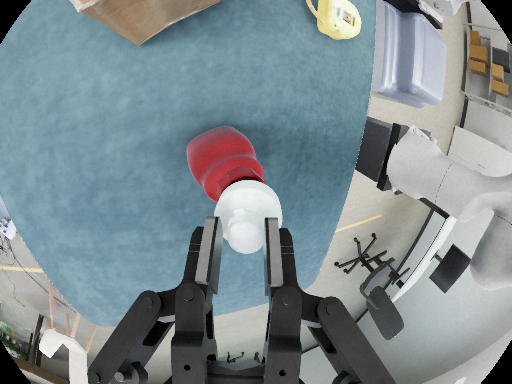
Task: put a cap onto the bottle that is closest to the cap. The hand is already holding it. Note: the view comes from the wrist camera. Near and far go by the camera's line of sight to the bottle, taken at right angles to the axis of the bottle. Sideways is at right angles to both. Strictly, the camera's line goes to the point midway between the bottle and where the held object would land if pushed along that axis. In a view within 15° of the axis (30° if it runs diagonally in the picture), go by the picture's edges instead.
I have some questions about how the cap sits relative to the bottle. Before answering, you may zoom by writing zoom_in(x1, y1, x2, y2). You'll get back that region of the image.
zoom_in(180, 120, 320, 260)
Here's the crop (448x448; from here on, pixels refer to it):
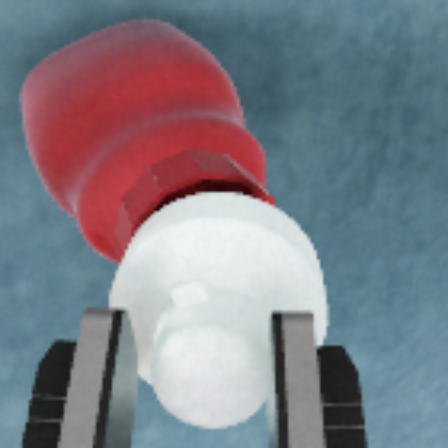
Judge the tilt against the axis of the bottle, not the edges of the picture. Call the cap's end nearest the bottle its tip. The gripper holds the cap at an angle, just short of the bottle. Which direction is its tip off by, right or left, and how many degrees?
Right, 16 degrees
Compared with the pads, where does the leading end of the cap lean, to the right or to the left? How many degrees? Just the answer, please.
Right, 1 deg
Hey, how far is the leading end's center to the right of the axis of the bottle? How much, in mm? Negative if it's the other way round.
-1.6
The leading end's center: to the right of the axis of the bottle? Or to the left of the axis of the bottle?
Left
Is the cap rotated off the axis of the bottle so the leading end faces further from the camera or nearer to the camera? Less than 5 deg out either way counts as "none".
Further
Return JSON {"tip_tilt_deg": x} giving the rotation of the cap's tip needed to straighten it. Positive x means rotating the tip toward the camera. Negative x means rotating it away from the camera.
{"tip_tilt_deg": 17}
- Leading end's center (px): (221, 286)
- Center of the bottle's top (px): (207, 248)
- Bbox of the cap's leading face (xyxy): [122, 191, 321, 368]
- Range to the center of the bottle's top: 14.4 cm
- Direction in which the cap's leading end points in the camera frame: [0.02, -0.38, 0.92]
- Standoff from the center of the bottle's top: 11.6 mm
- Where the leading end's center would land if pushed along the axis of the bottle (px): (204, 258)
